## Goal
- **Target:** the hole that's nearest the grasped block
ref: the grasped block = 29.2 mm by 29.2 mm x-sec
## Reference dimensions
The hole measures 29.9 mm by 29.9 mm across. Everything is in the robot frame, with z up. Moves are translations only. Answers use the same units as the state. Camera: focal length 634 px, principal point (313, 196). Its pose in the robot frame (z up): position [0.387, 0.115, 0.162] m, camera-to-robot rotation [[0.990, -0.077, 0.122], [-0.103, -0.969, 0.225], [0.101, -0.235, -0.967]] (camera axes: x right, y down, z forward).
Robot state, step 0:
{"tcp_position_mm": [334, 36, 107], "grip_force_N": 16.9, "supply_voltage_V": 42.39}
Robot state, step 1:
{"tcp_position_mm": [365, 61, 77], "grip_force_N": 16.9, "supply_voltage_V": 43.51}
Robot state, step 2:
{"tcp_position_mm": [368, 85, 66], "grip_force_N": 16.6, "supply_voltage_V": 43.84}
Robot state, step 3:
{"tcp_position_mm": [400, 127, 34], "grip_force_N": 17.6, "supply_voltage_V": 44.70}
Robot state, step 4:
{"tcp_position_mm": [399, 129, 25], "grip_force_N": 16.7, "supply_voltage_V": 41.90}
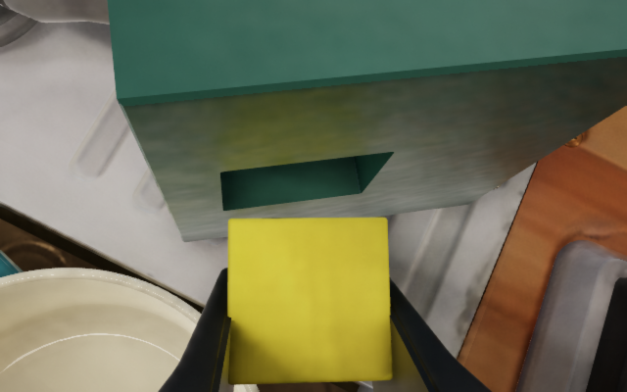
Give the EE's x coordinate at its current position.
399
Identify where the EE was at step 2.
[368, 85, 66]
